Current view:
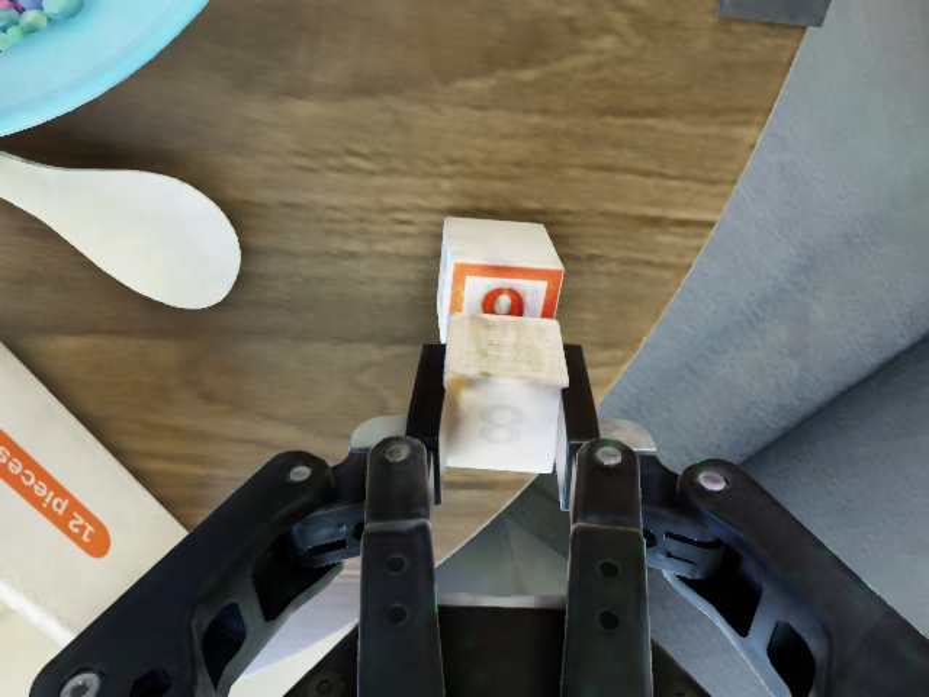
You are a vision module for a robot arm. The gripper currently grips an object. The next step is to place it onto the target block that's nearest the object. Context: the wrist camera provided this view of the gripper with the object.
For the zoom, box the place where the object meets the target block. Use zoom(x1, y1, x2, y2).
zoom(340, 210, 650, 520)
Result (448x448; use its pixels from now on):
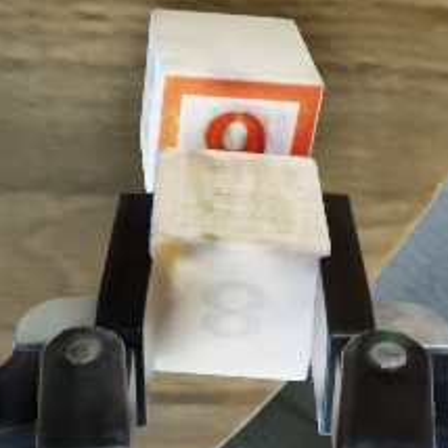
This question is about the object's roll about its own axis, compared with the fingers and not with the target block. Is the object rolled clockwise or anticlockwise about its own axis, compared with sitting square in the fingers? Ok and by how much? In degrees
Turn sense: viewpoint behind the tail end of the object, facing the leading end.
clockwise, 5 deg
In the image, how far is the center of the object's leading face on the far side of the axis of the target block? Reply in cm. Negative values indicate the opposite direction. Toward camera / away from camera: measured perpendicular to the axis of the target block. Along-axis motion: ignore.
1.15
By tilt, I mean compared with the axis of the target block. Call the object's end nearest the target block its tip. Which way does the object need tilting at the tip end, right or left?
Left
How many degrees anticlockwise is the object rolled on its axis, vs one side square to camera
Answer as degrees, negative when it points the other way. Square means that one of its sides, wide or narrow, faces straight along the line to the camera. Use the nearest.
-6
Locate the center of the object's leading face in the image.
(229, 214)
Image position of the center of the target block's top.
(233, 150)
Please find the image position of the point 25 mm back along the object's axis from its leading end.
(231, 299)
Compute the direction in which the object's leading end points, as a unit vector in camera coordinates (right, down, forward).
[0.03, -0.55, 0.83]
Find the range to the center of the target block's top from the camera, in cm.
18.2 cm
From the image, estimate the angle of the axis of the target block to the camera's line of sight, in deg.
31 deg
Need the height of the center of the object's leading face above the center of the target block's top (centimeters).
0.33 cm
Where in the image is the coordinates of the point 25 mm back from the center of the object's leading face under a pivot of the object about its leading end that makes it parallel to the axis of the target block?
(247, 297)
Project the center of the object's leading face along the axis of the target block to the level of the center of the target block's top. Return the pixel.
(228, 205)
